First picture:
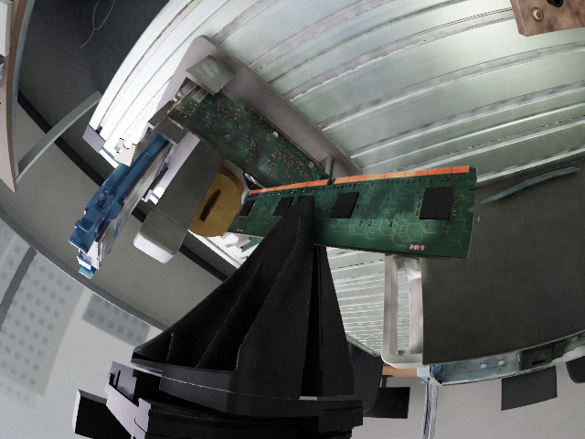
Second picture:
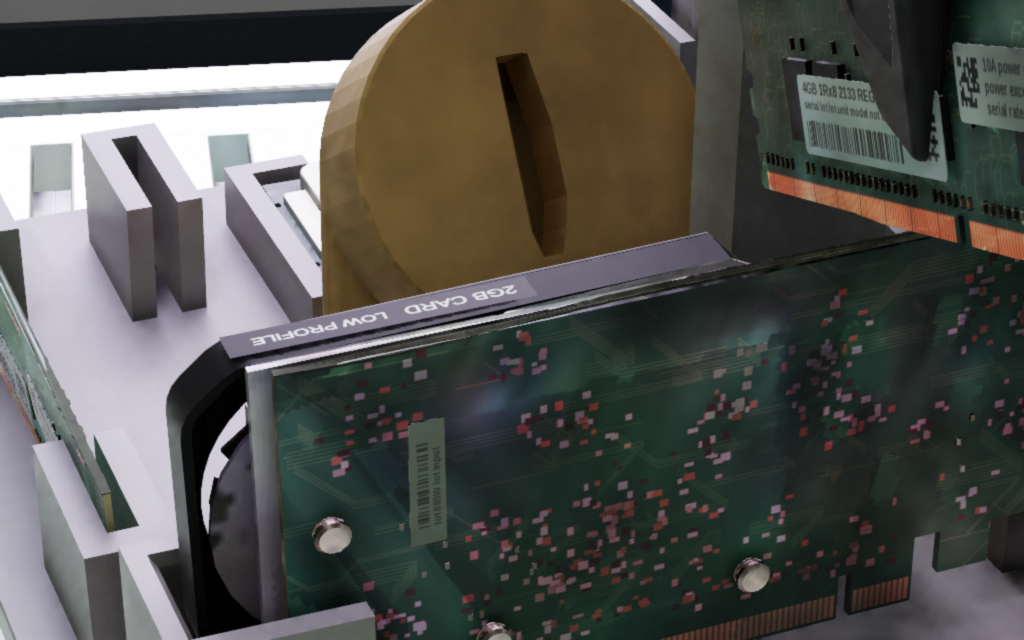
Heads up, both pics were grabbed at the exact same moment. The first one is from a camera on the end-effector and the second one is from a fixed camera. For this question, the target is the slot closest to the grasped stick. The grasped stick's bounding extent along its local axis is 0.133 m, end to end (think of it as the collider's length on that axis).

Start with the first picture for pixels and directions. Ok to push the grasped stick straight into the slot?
Not yet. Swing the grasped stick's rear end 12° to the left and 4° toward the bottom of the picture, pivoting on its leading end. Shift the grasped stick 3 mm to the left. Then guide it straight in.
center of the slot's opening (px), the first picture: (210, 204)
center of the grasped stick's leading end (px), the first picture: (238, 211)
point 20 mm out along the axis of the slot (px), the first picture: (213, 205)
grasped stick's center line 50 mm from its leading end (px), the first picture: (287, 210)
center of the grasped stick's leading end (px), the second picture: (751, 79)
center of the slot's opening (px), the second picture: (537, 154)
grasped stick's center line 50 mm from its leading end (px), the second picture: (882, 98)
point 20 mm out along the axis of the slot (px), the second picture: (577, 139)
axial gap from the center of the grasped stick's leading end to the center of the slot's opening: 96 mm
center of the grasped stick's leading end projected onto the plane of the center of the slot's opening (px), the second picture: (521, 161)
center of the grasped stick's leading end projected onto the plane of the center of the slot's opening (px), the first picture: (213, 205)
